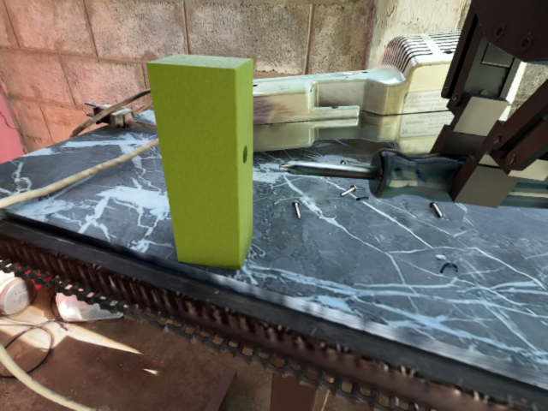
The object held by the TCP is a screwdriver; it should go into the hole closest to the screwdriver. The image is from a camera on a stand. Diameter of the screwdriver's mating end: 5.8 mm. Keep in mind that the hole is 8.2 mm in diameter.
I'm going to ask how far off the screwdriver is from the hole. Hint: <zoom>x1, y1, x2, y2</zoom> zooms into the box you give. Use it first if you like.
<zoom>200, 90, 360, 250</zoom>
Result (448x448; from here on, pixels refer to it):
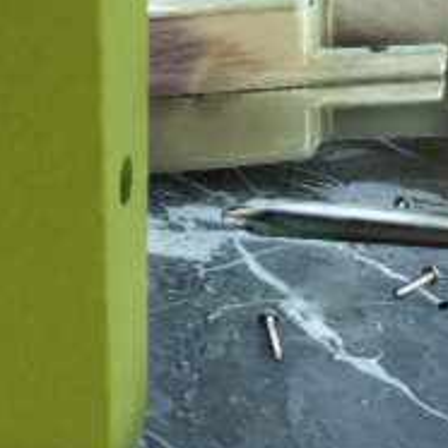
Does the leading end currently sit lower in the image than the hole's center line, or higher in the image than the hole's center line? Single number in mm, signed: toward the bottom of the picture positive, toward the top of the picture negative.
4
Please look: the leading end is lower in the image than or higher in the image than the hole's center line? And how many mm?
Lower, 4 mm
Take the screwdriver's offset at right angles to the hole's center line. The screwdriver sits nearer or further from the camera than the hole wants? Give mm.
Nearer, 7 mm.
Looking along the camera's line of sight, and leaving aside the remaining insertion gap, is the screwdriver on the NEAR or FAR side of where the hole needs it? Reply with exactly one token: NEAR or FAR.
NEAR
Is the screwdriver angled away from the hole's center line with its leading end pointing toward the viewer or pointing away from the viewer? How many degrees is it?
Toward, 7.1°
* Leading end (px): (221, 214)
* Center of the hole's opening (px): (126, 181)
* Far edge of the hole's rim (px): (131, 182)
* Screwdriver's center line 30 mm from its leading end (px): (421, 228)
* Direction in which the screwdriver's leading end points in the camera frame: [-1.00, -0.07, 0.00]
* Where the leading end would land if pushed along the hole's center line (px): (114, 203)
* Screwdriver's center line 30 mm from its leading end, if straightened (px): (425, 236)
